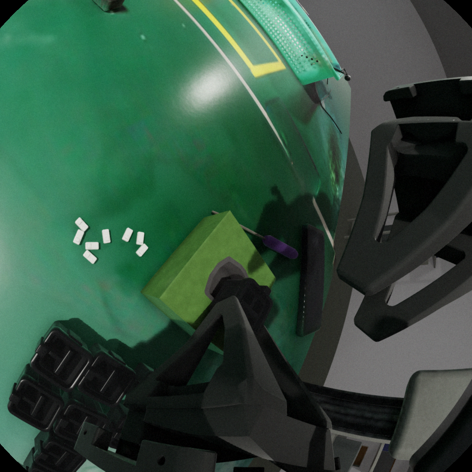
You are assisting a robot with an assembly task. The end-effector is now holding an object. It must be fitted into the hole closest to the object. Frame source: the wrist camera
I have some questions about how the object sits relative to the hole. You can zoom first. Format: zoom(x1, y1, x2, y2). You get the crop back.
zoom(130, 220, 300, 390)
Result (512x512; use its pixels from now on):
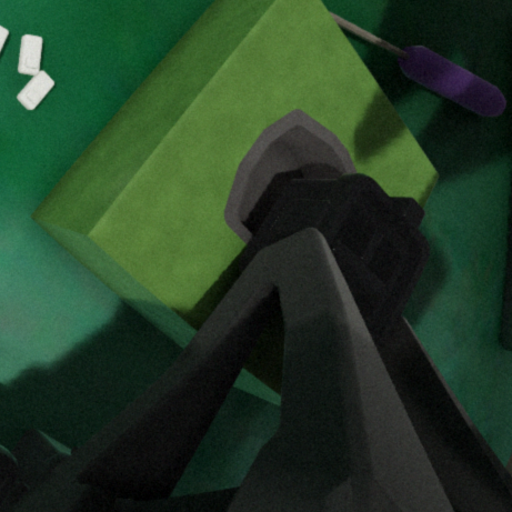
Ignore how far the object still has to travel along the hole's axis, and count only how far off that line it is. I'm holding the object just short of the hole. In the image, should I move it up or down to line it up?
up
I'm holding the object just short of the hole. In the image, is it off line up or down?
down
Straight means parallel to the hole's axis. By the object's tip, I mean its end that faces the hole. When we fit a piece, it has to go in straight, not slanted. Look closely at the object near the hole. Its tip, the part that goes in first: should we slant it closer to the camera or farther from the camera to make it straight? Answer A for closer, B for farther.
A
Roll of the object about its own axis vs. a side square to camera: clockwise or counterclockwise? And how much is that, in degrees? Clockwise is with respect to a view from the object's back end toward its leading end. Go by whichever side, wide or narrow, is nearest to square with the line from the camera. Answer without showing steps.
clockwise, 28 degrees
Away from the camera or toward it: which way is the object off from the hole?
toward
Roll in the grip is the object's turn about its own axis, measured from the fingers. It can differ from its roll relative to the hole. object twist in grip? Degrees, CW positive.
-2°
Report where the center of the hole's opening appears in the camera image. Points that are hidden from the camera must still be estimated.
(302, 206)
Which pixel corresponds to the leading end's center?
(299, 253)
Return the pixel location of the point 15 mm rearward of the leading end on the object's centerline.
(344, 260)
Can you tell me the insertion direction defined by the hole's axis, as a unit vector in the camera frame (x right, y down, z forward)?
[-0.71, 0.11, 0.70]
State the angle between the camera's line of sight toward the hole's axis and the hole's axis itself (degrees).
44 degrees
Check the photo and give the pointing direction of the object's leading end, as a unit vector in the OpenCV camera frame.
[-0.66, 0.14, 0.73]
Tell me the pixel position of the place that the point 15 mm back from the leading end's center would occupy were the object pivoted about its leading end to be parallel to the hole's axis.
(347, 261)
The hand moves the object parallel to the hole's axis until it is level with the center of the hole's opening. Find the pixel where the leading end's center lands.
(294, 252)
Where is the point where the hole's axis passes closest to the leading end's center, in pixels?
(308, 206)
